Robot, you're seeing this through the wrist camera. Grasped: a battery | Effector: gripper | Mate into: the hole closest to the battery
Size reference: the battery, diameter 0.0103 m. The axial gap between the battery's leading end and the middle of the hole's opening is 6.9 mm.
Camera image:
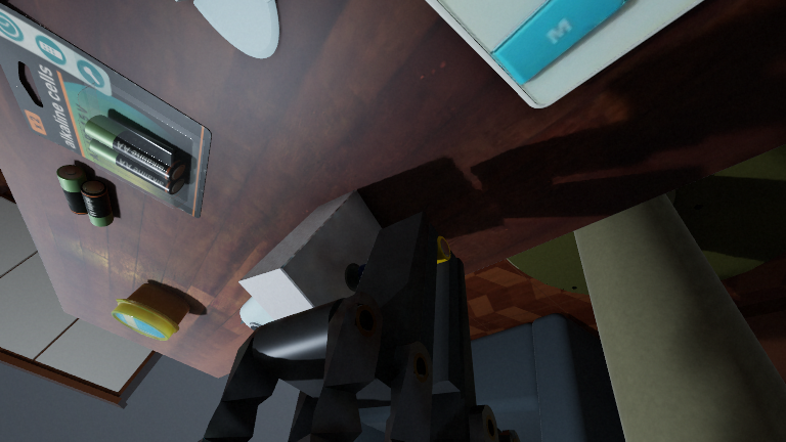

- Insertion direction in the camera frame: [-0.79, 0.27, 0.55]
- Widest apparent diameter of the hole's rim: 24 px
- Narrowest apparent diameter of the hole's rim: 16 px
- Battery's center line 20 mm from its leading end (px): [396, 264]

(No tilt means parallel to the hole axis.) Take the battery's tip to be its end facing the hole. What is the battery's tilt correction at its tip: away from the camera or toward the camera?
The tip needs 4° away from the camera.

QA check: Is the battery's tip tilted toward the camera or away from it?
The tip is tilted 4° toward the camera.
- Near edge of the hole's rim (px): [346, 279]
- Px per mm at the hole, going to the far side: 1.4
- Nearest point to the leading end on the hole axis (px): [365, 274]
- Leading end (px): [362, 276]
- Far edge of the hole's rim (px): [362, 275]
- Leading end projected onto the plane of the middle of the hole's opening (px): [352, 278]
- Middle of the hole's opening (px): [355, 277]

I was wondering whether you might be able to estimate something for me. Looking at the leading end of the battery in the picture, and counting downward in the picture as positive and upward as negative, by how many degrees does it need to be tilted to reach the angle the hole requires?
-5°

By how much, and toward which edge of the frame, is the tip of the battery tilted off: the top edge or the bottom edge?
5° toward the bottom edge
